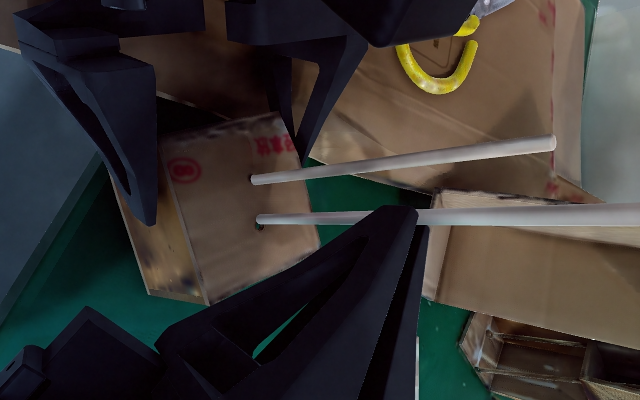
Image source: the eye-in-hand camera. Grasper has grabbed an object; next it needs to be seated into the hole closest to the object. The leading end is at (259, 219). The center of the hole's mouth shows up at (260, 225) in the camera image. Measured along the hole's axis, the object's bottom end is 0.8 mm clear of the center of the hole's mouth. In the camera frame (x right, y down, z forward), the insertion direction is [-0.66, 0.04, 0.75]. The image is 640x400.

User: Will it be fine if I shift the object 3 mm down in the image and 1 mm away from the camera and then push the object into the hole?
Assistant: No. Tilt the object's rear end 7° away from the camera, pivoting on its leading end. Then make that move, and push it straight in.
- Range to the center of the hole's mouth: 21.6 cm
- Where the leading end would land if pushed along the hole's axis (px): (258, 219)
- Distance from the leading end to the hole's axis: 3 mm
